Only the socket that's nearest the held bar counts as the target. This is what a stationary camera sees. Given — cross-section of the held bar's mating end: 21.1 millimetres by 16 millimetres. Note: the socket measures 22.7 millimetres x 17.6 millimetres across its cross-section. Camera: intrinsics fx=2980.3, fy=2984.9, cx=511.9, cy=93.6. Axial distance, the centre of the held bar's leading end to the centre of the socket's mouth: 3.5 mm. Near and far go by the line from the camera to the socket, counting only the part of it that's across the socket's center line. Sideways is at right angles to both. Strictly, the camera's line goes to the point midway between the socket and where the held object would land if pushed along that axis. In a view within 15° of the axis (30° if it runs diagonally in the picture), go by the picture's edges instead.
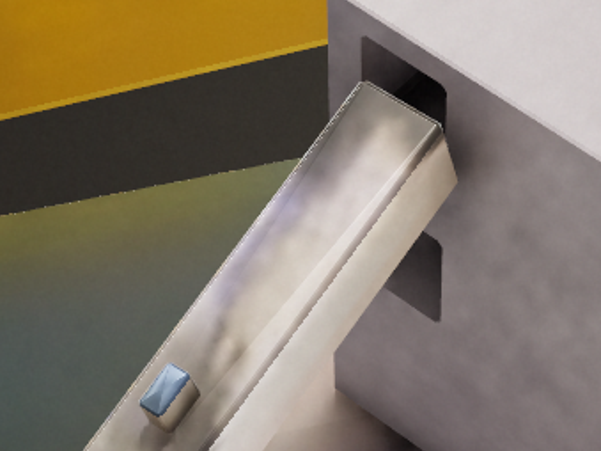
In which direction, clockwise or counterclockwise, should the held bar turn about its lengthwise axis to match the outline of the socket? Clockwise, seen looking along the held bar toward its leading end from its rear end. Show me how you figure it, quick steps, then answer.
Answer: Across its leading end, its midline runs from (371, 104) to (453, 152)
Matched to the socket, that would run from (372, 105) to (453, 151)
So it's rolled about 2° clockwise
=> counterclockwise

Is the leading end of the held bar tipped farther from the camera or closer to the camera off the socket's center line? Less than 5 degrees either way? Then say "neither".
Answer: closer

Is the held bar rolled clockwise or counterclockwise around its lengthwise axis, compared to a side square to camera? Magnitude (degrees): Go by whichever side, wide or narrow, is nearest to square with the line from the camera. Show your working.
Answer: Across its leading end, its midline runs from (371, 104) to (453, 152)
Square to the camera, that would run from (371, 97) to (453, 158)
So it's rolled about 21° counterclockwise
=> counterclockwise, 21 degrees

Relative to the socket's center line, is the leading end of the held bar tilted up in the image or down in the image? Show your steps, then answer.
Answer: Leading end at (412, 128)
50 mm back along its center line: (225, 382)
If it were straight, that would be at (195, 323)
The difference has a component of 64.7 px down in the image
At about 6.64 px/mm, that's 64.7 / 6.64 = 9.7 mm
Its rear end leans asin(9.7 / 50) = 11° that way, so its leading end points up in the image
=> up

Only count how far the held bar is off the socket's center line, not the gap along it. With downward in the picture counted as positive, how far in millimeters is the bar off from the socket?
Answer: +3.5 mm

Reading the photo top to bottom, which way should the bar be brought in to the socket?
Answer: Toward the top

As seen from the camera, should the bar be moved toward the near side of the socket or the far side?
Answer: far

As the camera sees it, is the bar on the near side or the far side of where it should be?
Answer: the near side
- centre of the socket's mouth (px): (403, 107)
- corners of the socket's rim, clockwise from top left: (360, 32), (446, 87), (444, 180), (361, 125)
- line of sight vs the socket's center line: 60 degrees
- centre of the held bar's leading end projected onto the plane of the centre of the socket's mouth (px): (427, 115)
